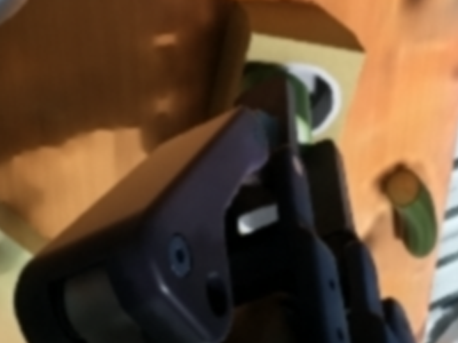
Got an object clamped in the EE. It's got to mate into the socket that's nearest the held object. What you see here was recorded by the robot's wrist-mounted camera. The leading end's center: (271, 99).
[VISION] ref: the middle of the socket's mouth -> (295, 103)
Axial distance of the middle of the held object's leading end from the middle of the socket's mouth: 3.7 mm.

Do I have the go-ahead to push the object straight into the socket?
Not yet. Swing the object's tail end 9 degrees right and 2 degrees closer to the camera, pivoting on its leading end. Shift the object 9 mm right and 7 mm farther from the camera. Then guide it straight in.
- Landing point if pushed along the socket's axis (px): (270, 94)
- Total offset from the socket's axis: 12 mm
